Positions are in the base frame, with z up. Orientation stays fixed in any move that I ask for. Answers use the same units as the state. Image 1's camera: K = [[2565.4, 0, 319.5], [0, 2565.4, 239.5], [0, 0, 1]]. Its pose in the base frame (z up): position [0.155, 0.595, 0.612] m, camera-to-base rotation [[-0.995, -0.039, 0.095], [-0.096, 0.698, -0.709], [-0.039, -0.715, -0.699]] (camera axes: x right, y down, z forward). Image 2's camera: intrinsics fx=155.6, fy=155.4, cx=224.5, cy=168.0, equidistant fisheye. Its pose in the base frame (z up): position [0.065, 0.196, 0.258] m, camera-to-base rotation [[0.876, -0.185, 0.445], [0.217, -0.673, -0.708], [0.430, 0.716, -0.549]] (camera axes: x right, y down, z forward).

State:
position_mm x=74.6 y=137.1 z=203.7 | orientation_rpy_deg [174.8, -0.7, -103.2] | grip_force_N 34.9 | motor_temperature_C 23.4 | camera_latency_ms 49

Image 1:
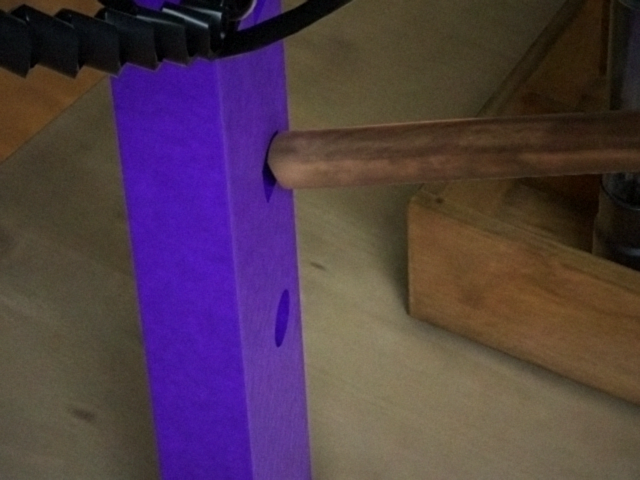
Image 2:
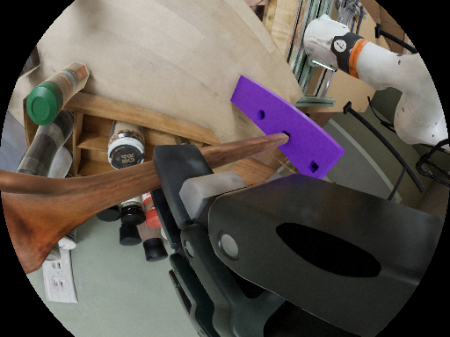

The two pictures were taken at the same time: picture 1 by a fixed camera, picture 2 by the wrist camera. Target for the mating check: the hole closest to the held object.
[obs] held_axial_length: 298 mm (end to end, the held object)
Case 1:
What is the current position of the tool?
x=74.6 y=137.1 z=203.7

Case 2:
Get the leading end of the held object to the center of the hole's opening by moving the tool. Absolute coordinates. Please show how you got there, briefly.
Now at x=74.6 y=137.1 z=203.7
Move by x=2.1 y=0.8 z=-1.6
x: 74.6 + 2.1 = 76.7
y: 137.1 + 0.8 = 137.9
z: 203.7 - 1.6 = 202.1
Final answer: x=76.7 y=137.9 z=202.1
